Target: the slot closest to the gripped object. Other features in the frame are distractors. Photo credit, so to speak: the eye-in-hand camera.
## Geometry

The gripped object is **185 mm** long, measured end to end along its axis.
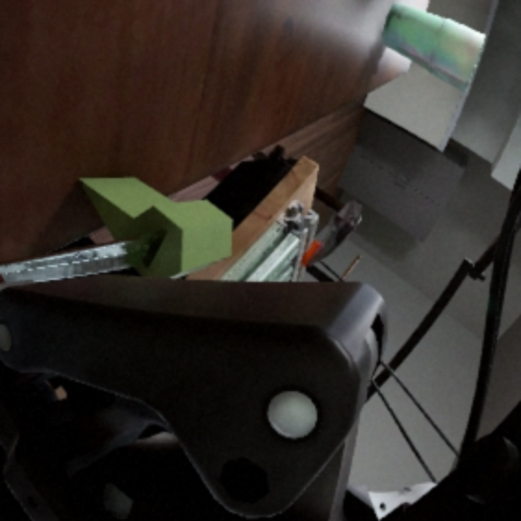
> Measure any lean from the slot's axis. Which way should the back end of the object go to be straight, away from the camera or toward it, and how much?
Away from the camera, 5 degrees.
